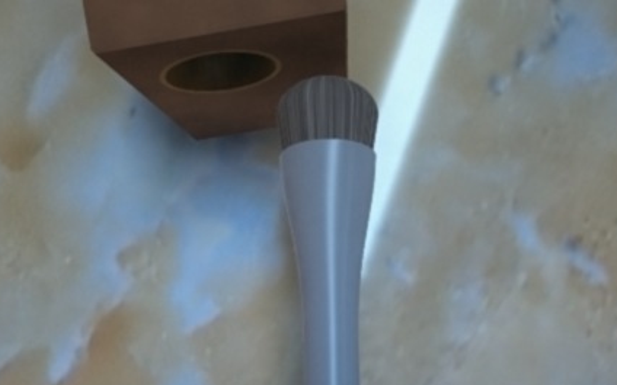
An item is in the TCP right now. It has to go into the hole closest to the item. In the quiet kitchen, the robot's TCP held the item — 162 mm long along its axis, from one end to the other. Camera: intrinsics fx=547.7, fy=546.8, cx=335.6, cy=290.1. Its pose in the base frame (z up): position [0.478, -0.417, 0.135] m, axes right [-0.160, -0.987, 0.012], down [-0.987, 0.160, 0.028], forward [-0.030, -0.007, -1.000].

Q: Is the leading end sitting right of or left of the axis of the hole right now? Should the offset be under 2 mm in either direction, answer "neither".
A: Right

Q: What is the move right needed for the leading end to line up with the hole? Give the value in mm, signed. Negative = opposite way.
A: -17

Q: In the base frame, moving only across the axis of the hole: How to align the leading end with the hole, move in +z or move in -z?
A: -z

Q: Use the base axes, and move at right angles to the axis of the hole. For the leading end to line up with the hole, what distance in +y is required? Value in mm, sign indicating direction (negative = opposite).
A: 18

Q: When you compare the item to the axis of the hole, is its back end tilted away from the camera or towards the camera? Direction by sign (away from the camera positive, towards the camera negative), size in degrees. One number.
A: -11

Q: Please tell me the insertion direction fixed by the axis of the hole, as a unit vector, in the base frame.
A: [1.00, 0.00, 0.00]

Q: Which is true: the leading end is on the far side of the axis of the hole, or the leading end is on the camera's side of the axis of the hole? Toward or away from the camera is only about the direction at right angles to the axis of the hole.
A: Camera's side

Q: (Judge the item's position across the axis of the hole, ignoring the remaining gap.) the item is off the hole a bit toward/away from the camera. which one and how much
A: toward, 4 mm

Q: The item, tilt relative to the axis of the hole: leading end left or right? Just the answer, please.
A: Right

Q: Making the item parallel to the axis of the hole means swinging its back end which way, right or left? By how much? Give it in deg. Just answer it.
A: 9° right

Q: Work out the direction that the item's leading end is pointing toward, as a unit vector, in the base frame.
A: [0.97, -0.14, -0.19]

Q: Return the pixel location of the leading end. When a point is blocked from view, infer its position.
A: [326, 83]

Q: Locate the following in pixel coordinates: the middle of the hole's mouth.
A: [221, 73]

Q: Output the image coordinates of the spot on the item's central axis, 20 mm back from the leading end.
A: [328, 197]

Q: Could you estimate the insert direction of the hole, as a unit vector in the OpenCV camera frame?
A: [-0.16, -0.99, -0.03]

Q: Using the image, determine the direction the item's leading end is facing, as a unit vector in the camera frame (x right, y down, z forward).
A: [-0.02, -0.99, 0.16]

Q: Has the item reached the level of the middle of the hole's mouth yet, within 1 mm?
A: No

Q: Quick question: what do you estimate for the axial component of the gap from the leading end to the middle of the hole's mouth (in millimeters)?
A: 6

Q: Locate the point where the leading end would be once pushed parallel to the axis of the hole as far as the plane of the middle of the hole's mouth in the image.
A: [321, 50]

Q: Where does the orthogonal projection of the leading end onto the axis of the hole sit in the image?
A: [226, 105]

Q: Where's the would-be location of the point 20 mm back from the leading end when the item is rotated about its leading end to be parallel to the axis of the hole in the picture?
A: [345, 201]
